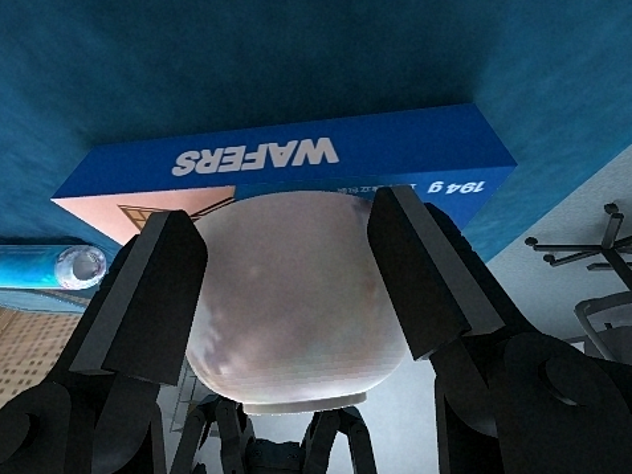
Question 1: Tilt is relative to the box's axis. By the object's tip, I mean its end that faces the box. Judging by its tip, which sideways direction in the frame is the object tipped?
Left
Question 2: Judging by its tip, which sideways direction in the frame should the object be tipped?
Right
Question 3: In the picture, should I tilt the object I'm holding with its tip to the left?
No
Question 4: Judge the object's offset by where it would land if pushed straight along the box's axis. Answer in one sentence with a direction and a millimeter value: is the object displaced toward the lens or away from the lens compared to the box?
It is displaced 8.4 mm toward the lens.
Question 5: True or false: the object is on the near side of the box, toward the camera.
True
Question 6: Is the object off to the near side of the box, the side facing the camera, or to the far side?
near
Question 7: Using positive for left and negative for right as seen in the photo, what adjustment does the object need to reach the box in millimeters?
+13.5 mm
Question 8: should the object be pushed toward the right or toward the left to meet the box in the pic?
toward the left
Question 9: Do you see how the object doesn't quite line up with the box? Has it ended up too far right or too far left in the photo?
It's ended up too far right.
